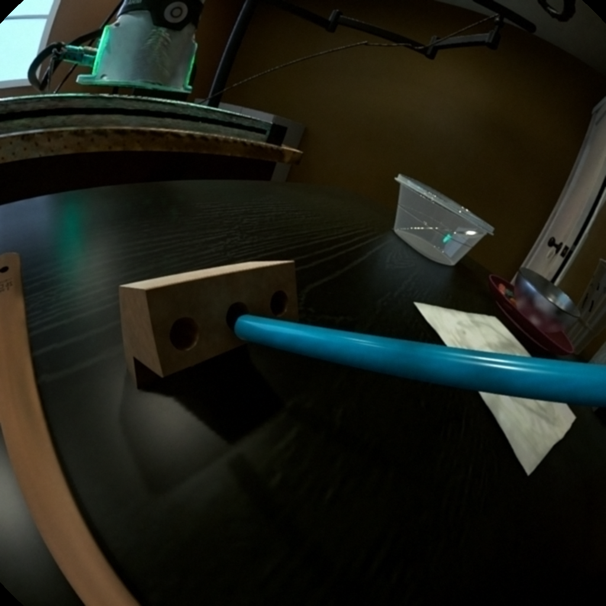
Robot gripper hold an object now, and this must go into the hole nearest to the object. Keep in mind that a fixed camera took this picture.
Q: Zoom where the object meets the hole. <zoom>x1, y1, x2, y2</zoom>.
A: <zoom>210, 270, 320, 380</zoom>
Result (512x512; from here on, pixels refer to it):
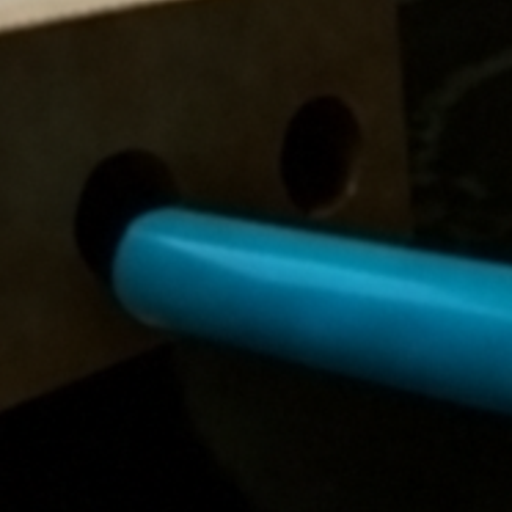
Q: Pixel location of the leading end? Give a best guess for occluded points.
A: [150, 264]
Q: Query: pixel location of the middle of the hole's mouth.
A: [131, 218]
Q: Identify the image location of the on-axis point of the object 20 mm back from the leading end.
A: [392, 316]
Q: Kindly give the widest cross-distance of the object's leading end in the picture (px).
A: 115 px
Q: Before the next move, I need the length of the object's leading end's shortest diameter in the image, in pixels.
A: 85 px
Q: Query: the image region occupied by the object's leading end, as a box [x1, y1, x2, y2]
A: [105, 207, 193, 320]
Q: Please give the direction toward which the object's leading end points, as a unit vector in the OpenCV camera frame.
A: [-0.79, -0.08, 0.61]
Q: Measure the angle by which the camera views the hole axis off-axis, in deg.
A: 40 deg
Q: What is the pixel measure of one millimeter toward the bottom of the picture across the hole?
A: 15.5
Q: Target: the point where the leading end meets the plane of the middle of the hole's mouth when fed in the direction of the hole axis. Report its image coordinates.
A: [129, 259]
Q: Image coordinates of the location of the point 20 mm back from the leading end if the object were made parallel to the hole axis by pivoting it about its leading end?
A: [393, 315]
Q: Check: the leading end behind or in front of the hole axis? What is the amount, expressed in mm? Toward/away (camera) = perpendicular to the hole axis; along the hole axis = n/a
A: Behind, 0.5 mm
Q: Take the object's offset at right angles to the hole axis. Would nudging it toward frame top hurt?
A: No
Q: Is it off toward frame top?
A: No
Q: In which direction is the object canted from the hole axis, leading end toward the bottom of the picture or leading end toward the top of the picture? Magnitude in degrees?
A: 0 deg
